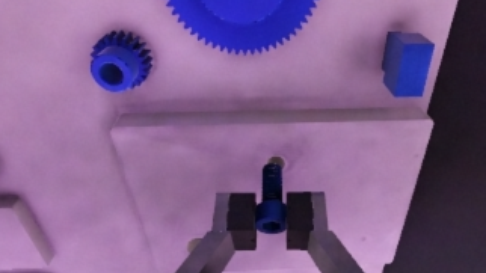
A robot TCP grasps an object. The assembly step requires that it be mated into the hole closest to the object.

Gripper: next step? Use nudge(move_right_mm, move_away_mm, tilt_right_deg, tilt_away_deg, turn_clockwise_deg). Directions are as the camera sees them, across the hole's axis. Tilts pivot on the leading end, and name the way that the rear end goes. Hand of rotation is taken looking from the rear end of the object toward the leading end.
nudge(1.9, 14.6, 4, -15, 0)
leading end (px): (272,168)
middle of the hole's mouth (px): (275,164)
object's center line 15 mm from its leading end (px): (271,198)
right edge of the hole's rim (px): (285,163)
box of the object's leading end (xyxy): [262, 162, 281, 174]
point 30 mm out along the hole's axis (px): (279,204)
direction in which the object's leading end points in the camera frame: [-0.01, -0.79, 0.61]
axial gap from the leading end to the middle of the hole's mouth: 23.6 mm
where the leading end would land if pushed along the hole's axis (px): (270,139)
